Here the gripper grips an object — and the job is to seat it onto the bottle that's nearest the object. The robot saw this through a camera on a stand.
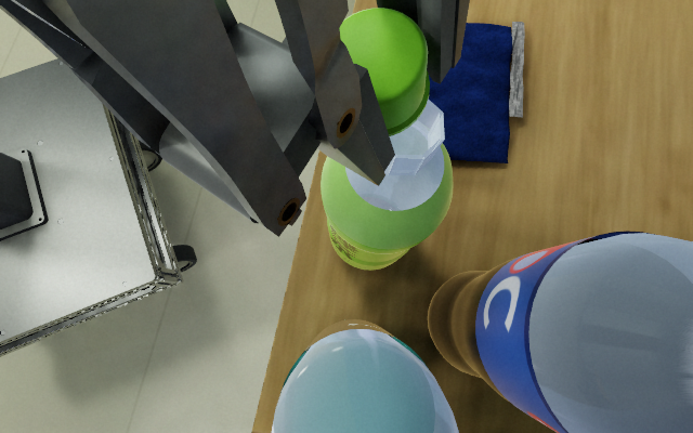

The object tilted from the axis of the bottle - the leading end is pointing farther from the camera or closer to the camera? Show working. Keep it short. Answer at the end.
Leading end at (379, 90)
20 mm back along its center line: (374, 58)
If it were straight, that would be at (385, 52)
The difference has a component of 8.0 px closer to the camera
At about 3.12 px/mm, that's 8.0 / 3.12 = 2.6 mm
Its rear end leans asin(2.6 / 20) = 7° that way, so its leading end points farther from the camera
Answer: farther

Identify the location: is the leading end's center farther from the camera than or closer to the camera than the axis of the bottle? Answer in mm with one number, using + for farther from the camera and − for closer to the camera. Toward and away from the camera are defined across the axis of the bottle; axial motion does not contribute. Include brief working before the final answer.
Leading end at (379, 90), bottle at (408, 125)
Gap along the axis ≈ 9.8 mm
Pushed straight on, it lands at (376, 105)
Its miss has a component of 11.6 px farther from the camera
Scale that way ≈ 2.56 px/mm
Offset = 11.6 / 2.56 = 4.5 mm
Answer: 4.5

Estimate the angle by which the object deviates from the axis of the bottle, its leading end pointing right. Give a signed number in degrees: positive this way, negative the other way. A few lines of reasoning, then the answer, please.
Leading end at (379, 90)
20 mm back along its center line: (374, 58)
If it were straight, that would be at (385, 52)
The difference has a component of 9.8 px left
At about 3.51 px/mm, that's 9.8 / 3.51 = 2.8 mm
Its rear end leans asin(2.8 / 20) = 8° that way, so its leading end points right
Answer: 8

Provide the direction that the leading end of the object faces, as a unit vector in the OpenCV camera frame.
[0.16, 0.13, 0.98]
